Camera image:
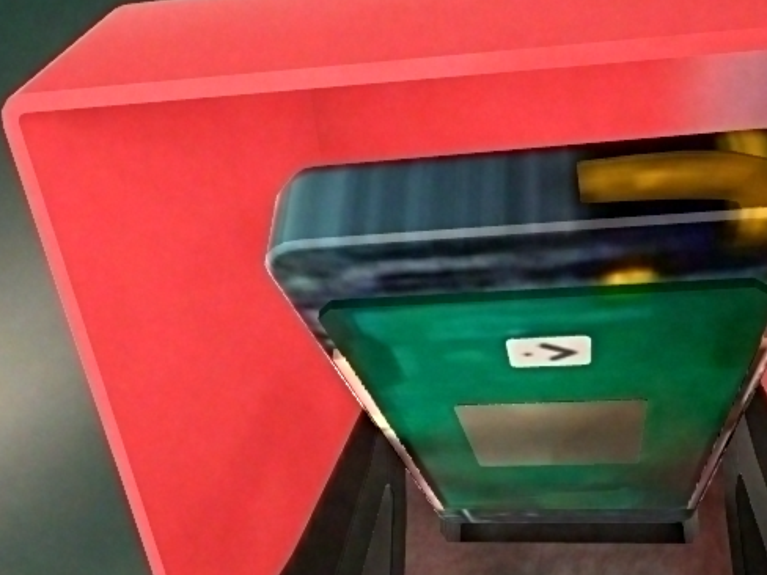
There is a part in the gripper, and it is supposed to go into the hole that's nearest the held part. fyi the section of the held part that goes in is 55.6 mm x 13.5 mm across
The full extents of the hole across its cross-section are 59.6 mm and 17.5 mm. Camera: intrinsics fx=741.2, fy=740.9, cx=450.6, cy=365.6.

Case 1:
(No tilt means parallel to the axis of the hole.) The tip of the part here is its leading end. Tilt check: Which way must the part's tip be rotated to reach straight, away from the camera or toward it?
The tip must be rotated 4° toward the camera.

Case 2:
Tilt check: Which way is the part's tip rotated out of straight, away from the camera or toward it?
The tip is rotated 4° away from the camera.

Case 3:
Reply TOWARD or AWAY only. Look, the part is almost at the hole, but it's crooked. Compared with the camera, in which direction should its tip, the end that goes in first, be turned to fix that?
TOWARD
